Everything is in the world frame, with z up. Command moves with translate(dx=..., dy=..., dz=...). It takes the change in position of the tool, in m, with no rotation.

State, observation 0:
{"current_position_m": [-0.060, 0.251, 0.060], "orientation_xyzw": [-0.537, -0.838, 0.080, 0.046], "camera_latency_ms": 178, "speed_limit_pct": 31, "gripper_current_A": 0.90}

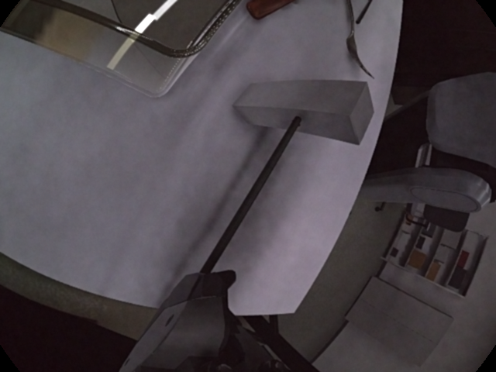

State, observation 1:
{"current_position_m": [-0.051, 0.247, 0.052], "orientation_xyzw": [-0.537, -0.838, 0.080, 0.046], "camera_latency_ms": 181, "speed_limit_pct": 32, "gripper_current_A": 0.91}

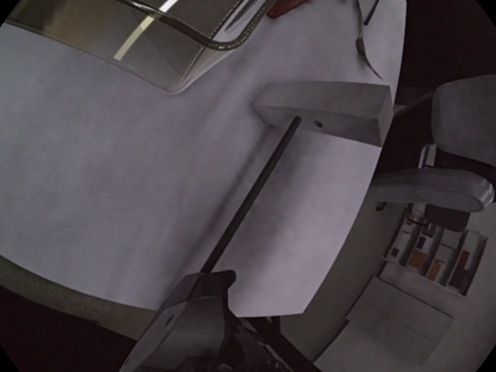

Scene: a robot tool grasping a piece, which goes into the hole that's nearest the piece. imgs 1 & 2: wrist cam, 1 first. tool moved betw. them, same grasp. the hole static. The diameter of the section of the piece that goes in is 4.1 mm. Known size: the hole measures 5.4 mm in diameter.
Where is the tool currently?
[-0.051, 0.247, 0.052]

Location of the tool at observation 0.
[-0.060, 0.251, 0.060]

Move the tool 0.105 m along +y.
translate(dx=0.000, dy=0.105, dz=0.000)
